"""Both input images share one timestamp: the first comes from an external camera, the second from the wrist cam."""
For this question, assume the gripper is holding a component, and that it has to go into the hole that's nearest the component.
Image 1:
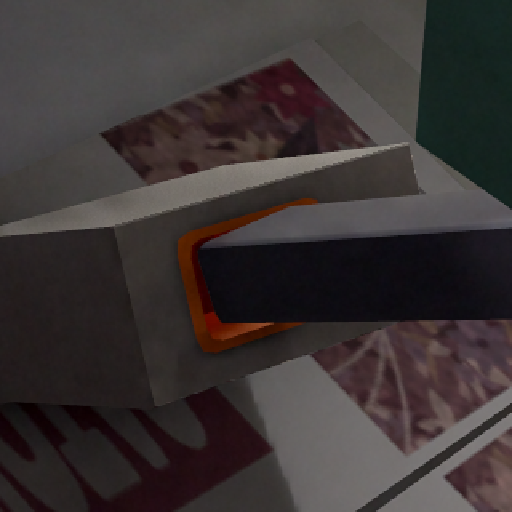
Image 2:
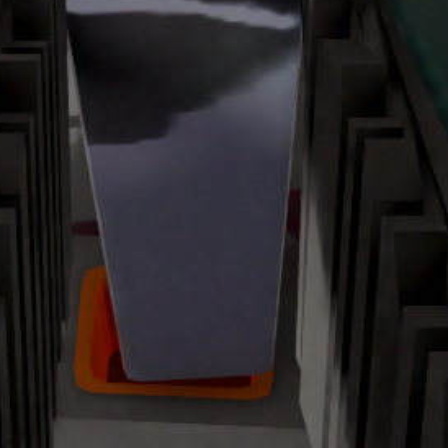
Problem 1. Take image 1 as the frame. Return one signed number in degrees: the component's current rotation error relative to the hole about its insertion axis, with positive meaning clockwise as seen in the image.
-5
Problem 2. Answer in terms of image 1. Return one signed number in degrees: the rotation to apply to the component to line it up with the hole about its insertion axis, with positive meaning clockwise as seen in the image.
5
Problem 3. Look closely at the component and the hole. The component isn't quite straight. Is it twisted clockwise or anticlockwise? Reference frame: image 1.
anticlockwise
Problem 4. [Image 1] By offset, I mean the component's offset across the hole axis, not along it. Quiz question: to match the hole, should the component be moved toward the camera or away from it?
Away from it
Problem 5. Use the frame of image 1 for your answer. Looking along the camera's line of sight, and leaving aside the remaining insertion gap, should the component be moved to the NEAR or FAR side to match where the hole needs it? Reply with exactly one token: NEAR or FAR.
FAR
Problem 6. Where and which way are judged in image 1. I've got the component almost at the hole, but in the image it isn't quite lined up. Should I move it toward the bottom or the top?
bottom
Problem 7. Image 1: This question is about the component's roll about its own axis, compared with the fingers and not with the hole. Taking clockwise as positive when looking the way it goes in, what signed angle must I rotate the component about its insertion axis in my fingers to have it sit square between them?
3°
